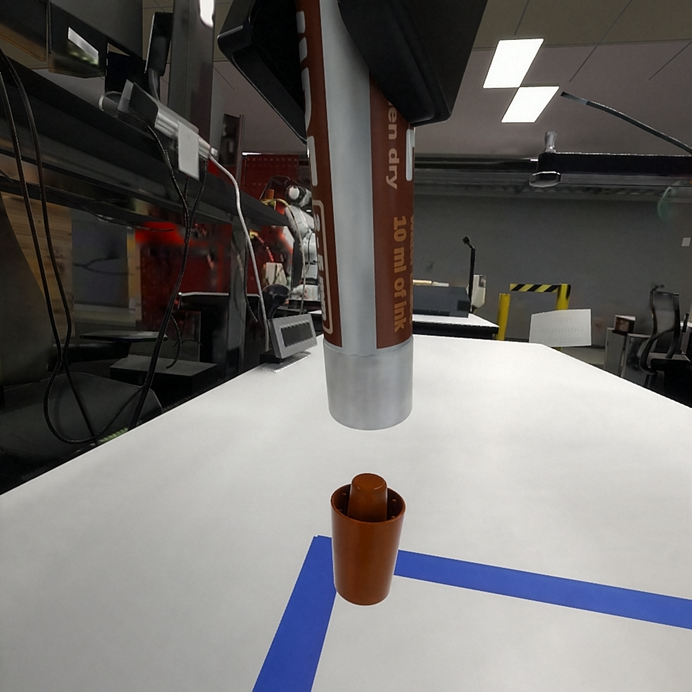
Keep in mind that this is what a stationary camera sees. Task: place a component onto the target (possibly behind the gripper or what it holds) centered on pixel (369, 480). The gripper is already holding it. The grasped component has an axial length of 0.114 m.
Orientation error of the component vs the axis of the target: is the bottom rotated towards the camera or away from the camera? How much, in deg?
away, 15°

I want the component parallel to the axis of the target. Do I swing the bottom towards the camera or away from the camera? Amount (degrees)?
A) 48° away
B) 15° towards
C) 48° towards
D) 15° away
B

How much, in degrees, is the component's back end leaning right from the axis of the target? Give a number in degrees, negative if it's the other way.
-5

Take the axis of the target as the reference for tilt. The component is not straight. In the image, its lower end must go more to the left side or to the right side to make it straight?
left

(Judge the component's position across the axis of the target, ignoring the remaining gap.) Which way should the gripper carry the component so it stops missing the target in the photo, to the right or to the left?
It should carry it to the right.

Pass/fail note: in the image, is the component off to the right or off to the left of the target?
Off to the left

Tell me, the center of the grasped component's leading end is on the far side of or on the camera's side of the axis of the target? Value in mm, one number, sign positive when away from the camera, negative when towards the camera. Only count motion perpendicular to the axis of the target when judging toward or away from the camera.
-9.5

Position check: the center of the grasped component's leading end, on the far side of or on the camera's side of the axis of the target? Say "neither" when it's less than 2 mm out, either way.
camera's side
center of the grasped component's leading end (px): [370, 406]
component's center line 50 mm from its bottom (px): [360, 144]
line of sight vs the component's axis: 58°
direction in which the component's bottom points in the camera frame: [0.06, 0.92, 0.40]
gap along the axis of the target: 21.9 mm
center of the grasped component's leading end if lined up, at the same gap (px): [375, 394]
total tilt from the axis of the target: 16°
